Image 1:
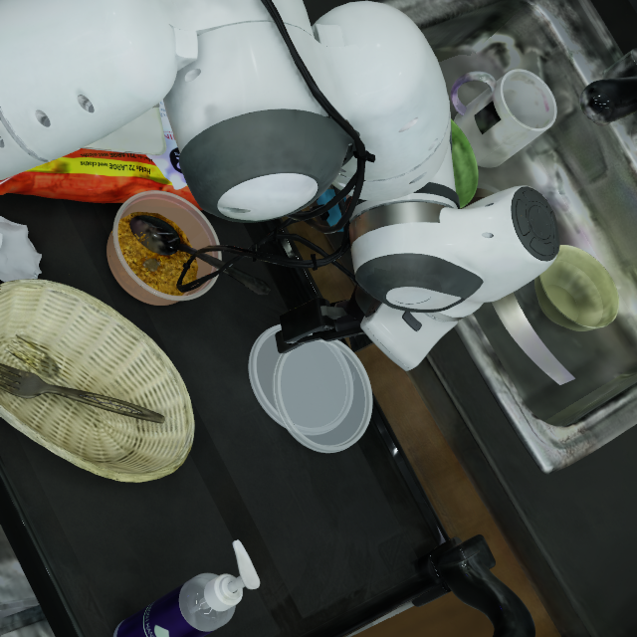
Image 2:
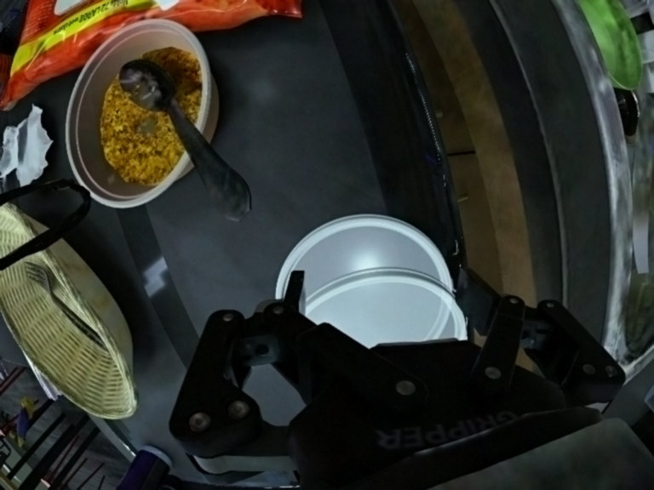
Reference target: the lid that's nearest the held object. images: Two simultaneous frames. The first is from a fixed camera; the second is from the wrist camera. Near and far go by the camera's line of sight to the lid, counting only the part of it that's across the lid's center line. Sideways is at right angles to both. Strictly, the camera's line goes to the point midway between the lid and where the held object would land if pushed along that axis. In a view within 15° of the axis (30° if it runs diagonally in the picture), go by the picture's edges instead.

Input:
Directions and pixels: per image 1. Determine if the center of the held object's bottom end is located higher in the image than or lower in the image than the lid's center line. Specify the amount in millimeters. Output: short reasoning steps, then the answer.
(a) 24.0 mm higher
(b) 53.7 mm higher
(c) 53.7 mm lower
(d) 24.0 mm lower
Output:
Leading end at (321, 393), lid at (304, 376)
Gap along the axis ≈ 11.4 mm
Pushed straight on, it lands at (315, 397)
Its miss has a component of 24.0 px toward the bottom of the picture
Scale that way ≈ 1.0 px/mm
Offset = 24.0 / 1.0 = 24.0 mm
=> d

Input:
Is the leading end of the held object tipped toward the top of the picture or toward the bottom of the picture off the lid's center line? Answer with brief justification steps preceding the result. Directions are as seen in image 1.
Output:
Leading end at (321, 393)
10 mm back along its center line: (327, 391)
If it were straight, that would be at (326, 390)
The difference has a component of 1.7 px toward the bottom of the picture
At about 1.01 px/mm, that's 1.7 / 1.01 = 1.7 mm
Its tail end leans asin(1.7 / 10) = 10° that way, so its leading end points toward the top of the picture
=> Up
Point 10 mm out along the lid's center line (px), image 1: (309, 372)
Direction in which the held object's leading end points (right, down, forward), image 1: [-0.59, 0.24, 0.77]
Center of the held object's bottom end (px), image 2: (376, 348)
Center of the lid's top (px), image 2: (366, 309)
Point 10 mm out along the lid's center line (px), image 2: (367, 316)
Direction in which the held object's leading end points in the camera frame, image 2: [-0.02, -0.40, 0.92]
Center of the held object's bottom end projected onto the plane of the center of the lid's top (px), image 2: (374, 339)
